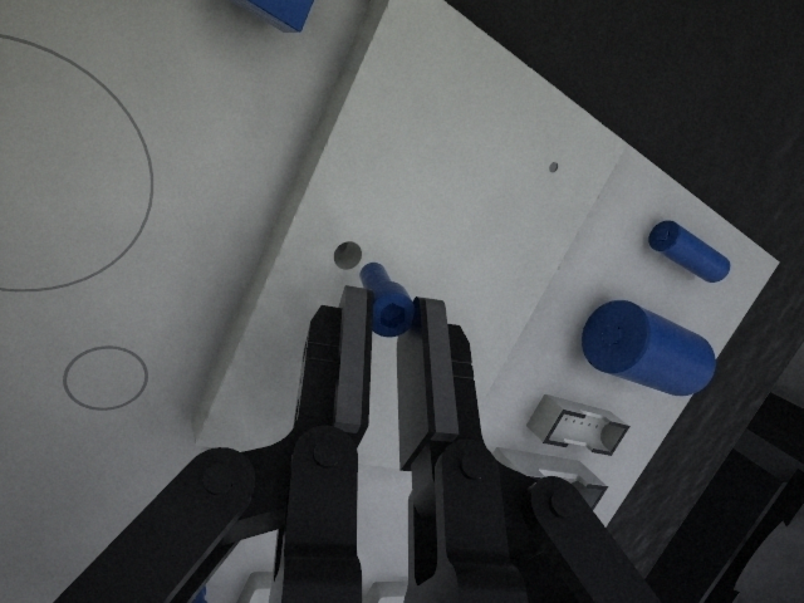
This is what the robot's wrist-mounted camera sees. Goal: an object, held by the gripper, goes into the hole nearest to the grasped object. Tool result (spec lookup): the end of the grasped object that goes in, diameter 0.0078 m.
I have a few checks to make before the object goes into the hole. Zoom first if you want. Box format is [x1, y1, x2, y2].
[300, 190, 450, 340]
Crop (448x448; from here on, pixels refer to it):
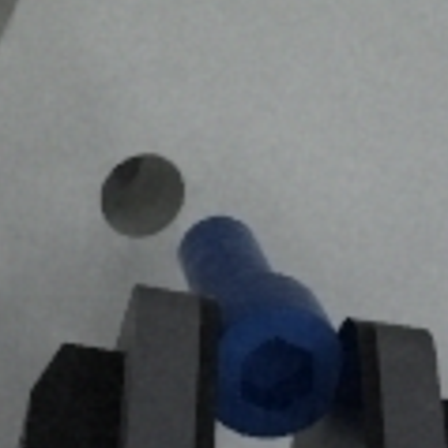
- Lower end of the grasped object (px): [216, 251]
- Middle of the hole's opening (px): [143, 196]
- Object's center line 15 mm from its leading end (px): [247, 316]
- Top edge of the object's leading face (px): [215, 213]
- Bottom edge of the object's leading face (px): [217, 287]
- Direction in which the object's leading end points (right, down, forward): [-0.23, -0.43, 0.87]
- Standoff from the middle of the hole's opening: 13 mm
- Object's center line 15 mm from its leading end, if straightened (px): [281, 311]
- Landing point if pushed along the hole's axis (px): [170, 207]
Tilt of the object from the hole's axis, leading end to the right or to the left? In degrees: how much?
12° right
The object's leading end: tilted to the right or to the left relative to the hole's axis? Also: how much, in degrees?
12° right
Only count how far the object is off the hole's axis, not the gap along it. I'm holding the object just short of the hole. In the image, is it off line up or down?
down
